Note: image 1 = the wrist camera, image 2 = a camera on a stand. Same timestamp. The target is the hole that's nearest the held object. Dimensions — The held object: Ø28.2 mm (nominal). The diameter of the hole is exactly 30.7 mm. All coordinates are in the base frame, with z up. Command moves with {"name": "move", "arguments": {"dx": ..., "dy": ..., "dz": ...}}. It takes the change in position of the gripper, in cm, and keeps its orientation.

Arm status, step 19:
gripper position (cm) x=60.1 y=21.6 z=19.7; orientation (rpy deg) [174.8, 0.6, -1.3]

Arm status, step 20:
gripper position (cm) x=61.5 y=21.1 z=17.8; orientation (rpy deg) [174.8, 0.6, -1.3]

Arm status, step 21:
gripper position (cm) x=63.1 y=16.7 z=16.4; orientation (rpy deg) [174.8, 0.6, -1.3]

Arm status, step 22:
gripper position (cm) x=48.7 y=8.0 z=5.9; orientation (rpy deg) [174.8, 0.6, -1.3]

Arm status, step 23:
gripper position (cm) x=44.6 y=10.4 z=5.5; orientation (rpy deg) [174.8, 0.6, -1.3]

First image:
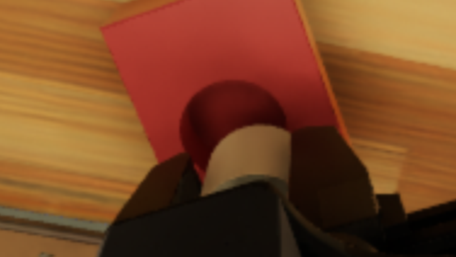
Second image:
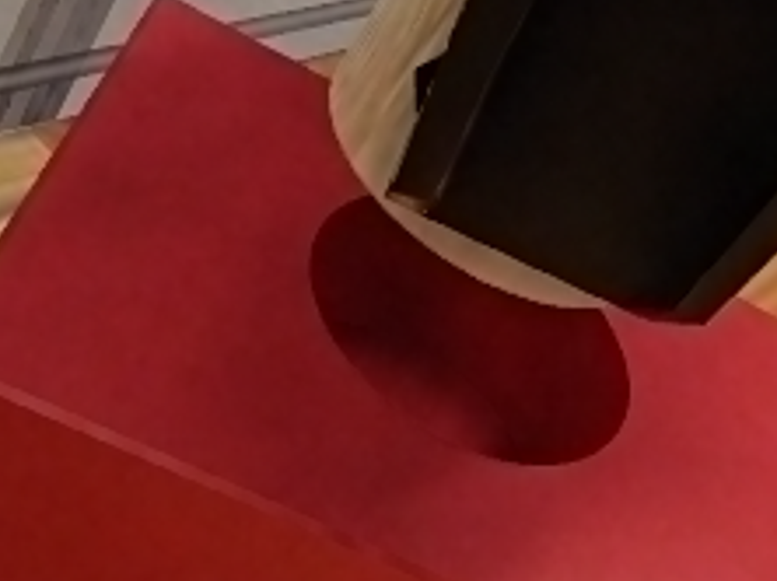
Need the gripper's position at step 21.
x=63.1 y=16.7 z=16.4

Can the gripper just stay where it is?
{"name": "move", "arguments": {"dx": 0.0, "dy": 0.0, "dz": 0.0}}

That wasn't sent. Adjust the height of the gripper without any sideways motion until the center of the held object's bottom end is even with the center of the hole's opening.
{"name": "move", "arguments": {"dx": 0.0, "dy": 0.0, "dz": -1.8}}
